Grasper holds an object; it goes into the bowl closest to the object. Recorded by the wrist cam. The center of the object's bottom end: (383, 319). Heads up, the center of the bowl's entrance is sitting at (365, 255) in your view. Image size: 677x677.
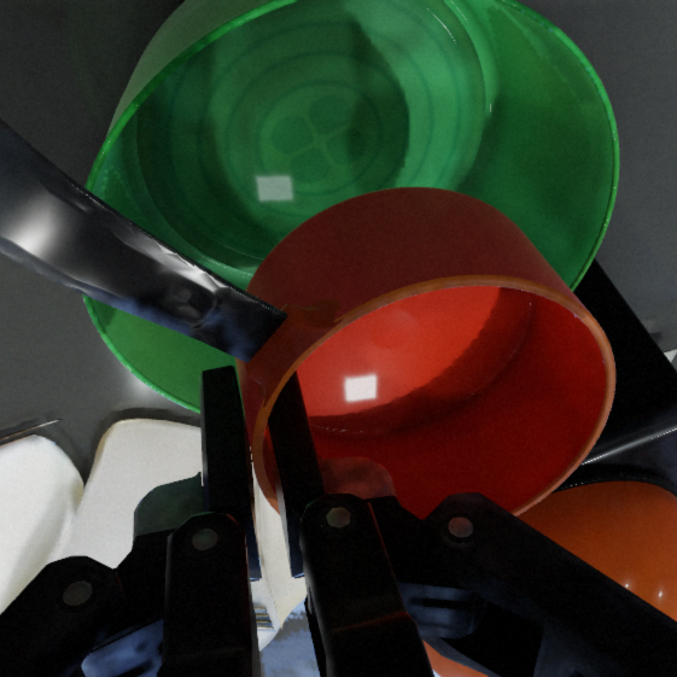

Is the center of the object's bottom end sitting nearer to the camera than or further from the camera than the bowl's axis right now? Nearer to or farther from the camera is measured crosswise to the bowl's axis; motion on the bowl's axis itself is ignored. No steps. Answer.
Further

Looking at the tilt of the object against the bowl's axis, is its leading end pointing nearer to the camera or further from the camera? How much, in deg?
6.6° further

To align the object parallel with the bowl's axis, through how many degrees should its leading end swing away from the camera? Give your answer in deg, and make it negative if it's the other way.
-6.6

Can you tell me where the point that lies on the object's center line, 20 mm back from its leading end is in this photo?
(408, 377)

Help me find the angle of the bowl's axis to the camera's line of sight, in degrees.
43.2

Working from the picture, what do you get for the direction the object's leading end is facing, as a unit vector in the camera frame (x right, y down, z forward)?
[-0.26, -0.63, 0.73]

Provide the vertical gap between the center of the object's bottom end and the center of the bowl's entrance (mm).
6.3

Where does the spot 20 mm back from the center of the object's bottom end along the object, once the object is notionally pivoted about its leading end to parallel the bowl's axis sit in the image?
(410, 384)

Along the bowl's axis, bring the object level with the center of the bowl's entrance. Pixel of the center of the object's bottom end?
(376, 300)

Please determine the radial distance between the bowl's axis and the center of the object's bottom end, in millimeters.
14.5
